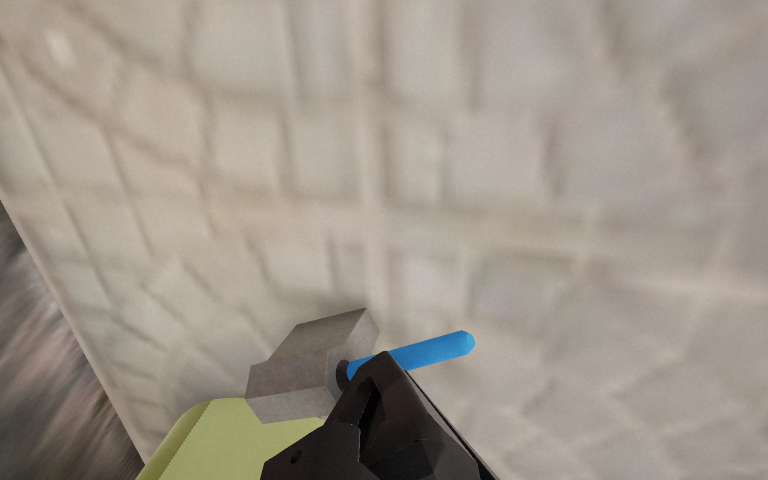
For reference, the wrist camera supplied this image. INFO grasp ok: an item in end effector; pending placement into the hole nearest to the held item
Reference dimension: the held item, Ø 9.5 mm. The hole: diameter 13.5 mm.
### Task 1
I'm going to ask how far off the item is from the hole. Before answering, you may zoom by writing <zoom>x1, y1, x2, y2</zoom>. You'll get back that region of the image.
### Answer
<zoom>320, 310, 440, 430</zoom>
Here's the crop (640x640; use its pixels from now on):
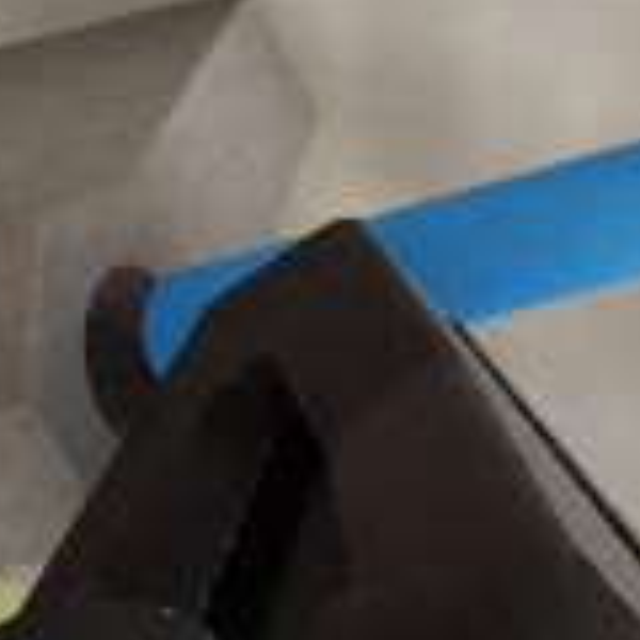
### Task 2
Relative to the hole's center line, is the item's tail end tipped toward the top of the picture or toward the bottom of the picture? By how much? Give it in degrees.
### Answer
up, 4°
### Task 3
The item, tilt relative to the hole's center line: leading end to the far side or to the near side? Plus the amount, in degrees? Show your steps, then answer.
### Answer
If it were straight, the item would be seen about 57° from end-on
It's seen about 47° from end-on
Its tail end leans 57 - 47 = 10° to the near side, so its leading end points to the far side
Answer: far side, 10°
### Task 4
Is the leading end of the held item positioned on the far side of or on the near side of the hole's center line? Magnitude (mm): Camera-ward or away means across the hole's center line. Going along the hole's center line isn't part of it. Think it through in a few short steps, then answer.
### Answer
Leading end at (179, 337), hole at (137, 354)
Gap along the axis ≈ 1.9 mm
Pushed straight in, it lands at (158, 340)
Its miss has a component of 23.6 px to the far side
Scale that way ≈ 7.39 px/mm
Offset = 23.6 / 7.39 = 3.2 mm
Answer: far side, 3.2 mm
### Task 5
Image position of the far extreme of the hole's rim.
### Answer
(186, 346)
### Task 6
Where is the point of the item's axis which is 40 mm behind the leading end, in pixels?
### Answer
(600, 219)
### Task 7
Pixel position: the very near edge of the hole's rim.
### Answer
(84, 364)
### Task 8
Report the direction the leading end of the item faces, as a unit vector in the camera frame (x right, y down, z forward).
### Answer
[-0.75, 0.35, 0.56]
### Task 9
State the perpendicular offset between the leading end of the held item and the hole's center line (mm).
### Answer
3.3 mm
